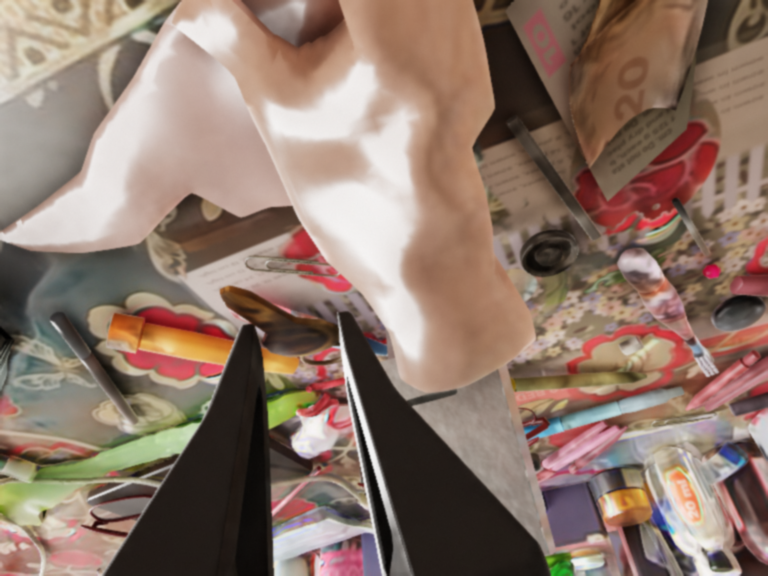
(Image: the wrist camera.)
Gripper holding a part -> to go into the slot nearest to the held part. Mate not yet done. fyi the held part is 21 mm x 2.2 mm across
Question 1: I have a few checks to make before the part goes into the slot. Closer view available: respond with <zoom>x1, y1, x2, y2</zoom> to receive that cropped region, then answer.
<zoom>140, 50, 560, 470</zoom>
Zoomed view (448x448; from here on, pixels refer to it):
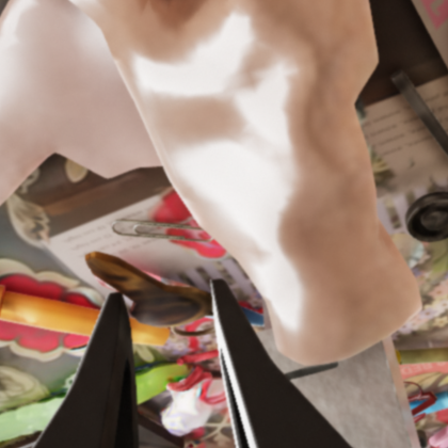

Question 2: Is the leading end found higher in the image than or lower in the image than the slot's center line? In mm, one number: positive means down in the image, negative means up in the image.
2.4

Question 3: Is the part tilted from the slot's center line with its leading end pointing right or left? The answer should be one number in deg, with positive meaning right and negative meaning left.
1

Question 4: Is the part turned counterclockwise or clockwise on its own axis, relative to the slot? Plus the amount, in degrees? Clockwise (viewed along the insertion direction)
Counterclockwise, 1 degree

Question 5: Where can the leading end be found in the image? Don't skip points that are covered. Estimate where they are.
(211, 331)

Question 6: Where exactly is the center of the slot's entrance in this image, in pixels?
(310, 370)

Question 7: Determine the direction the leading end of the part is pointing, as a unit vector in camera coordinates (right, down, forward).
[0.37, 0.39, 0.85]

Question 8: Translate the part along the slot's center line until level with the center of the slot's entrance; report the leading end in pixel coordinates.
(285, 378)

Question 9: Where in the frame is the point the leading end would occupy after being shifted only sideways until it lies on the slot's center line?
(244, 319)

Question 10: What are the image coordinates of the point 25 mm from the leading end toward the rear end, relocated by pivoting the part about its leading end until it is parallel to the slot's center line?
(167, 303)

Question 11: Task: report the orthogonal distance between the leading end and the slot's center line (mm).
10.3 mm
